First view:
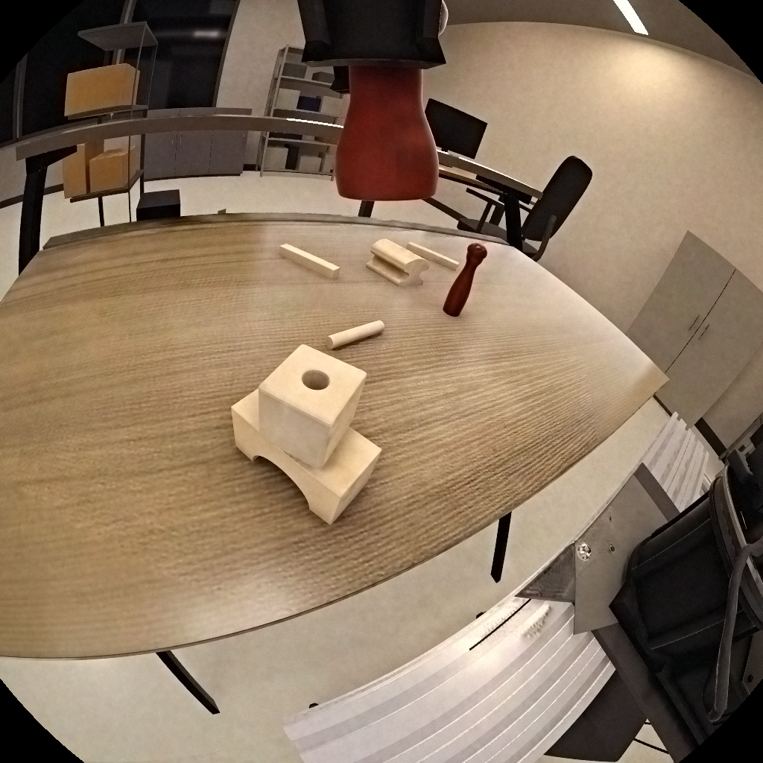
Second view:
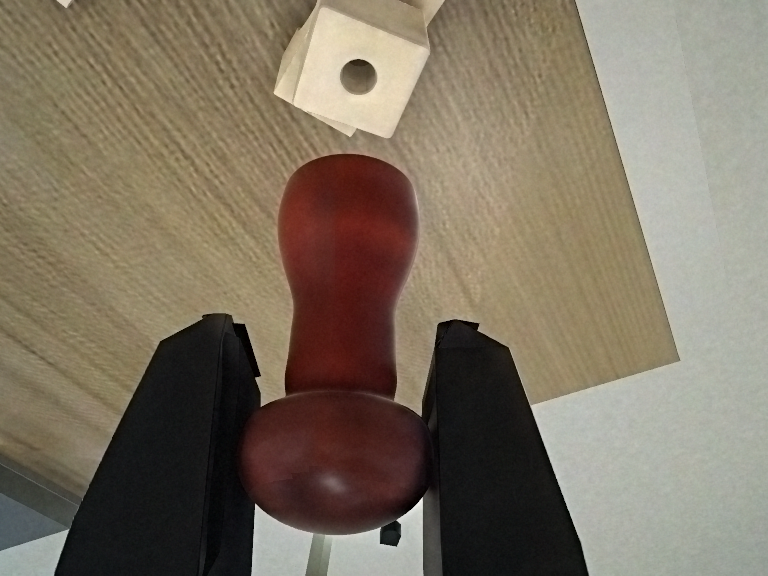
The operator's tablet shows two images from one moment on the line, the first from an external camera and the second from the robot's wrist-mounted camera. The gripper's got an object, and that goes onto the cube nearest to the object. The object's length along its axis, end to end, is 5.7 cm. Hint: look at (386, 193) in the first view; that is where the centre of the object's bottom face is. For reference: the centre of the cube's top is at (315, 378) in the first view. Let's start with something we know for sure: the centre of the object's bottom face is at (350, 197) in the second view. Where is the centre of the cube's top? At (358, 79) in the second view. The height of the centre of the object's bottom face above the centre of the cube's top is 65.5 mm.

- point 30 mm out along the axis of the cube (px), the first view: (328, 305)
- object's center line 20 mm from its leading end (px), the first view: (386, 115)
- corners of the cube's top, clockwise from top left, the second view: (320, 4), (433, 50), (390, 142), (288, 106)
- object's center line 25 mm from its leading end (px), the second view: (344, 319)
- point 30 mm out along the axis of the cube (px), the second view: (356, 136)
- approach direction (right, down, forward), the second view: [-0.02, -0.69, 0.72]
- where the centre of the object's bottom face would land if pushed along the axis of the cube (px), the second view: (356, 49)
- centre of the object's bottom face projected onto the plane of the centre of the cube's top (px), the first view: (337, 382)
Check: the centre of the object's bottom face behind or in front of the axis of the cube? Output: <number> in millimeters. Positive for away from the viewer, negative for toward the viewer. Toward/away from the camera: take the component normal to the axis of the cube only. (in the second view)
-8
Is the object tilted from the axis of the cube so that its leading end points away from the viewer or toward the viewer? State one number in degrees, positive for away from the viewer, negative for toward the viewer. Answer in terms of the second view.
-16
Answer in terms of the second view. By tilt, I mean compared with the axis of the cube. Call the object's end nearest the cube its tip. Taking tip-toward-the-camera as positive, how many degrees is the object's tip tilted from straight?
16 degrees
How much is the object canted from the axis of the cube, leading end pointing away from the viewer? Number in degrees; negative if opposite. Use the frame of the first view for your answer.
-1
